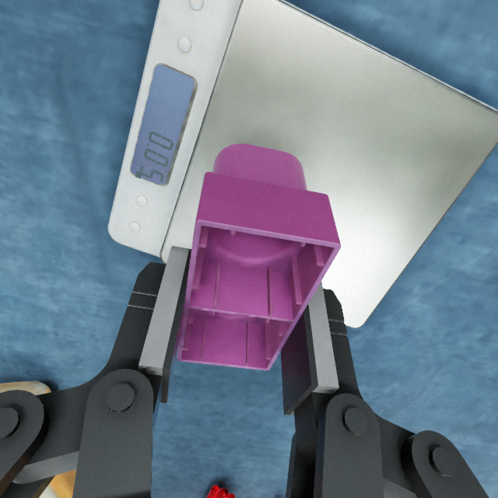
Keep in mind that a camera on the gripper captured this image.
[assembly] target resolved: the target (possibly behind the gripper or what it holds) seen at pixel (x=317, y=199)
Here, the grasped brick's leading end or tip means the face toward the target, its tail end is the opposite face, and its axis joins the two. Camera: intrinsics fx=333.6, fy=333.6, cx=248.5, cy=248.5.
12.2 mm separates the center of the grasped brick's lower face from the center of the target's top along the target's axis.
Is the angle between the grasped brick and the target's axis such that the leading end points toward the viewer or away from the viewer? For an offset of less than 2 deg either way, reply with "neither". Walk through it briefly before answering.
Leading end at (244, 223)
30 mm back along its center line: (242, 291)
If it were straight, that would be at (242, 267)
The difference has a component of 26.3 px away from the viewer
At about 3.06 px/mm, that's 26.3 / 3.06 = 8.6 mm
Its tail end leans asin(8.6 / 30) = 17° that way, so its leading end points toward the viewer
So: toward
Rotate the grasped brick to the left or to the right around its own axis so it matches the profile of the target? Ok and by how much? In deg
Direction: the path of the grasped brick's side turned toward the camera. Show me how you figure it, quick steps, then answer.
Across its leading end, its midline runs from (205, 216) to (283, 229)
Matched to the target, that would run from (206, 211) to (280, 234)
So it's rolled about 10° to the left
So: 10 deg right
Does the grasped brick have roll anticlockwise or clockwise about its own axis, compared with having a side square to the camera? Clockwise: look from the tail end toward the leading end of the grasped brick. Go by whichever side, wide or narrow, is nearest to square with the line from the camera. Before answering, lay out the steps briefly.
Across its leading end, its midline runs from (205, 216) to (283, 229)
Square to the camera, that would run from (205, 221) to (284, 224)
So it's rolled about 10° clockwise
So: clockwise
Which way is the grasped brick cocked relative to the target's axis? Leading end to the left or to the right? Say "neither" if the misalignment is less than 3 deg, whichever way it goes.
right
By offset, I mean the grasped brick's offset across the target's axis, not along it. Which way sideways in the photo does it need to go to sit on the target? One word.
right
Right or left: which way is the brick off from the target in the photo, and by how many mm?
Left, 27.2 mm
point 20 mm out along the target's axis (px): (327, 220)
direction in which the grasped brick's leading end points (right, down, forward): [0.01, -0.71, 0.70]
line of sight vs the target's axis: 22 deg
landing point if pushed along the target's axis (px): (245, 210)
